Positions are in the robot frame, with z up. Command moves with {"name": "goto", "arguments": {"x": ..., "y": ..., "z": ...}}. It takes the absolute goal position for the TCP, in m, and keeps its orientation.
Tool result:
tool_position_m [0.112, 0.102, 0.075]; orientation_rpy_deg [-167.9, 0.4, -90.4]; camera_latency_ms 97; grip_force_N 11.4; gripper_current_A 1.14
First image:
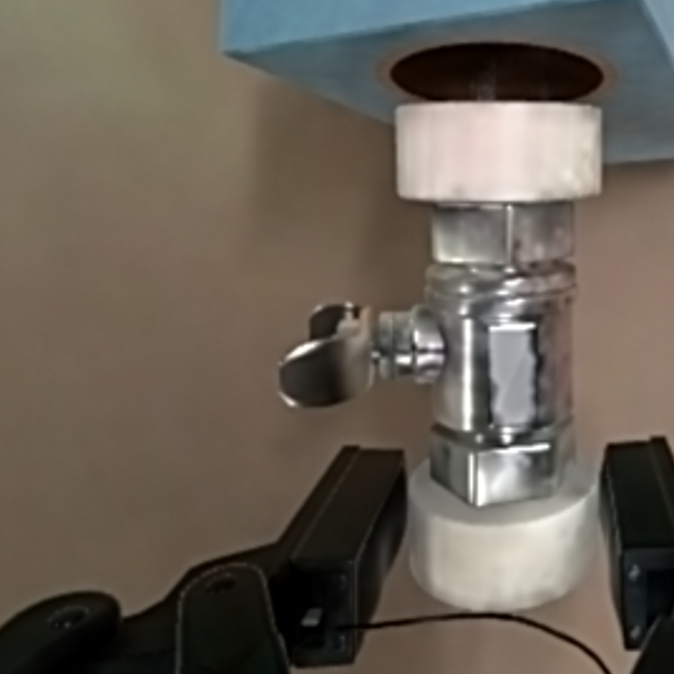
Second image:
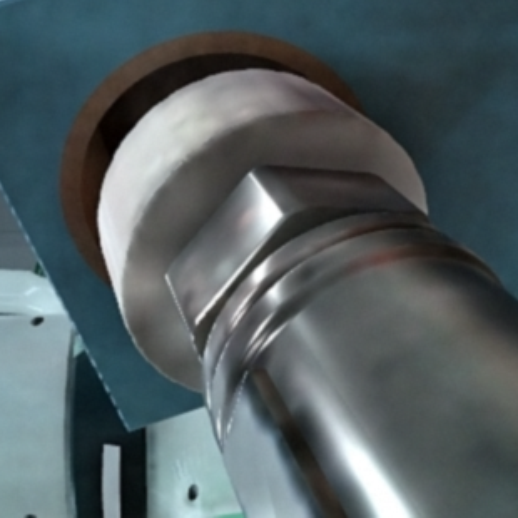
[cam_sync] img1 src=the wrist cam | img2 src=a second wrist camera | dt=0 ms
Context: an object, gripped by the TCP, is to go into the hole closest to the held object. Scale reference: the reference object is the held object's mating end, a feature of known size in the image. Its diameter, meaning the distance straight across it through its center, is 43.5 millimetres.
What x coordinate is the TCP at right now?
0.112 m
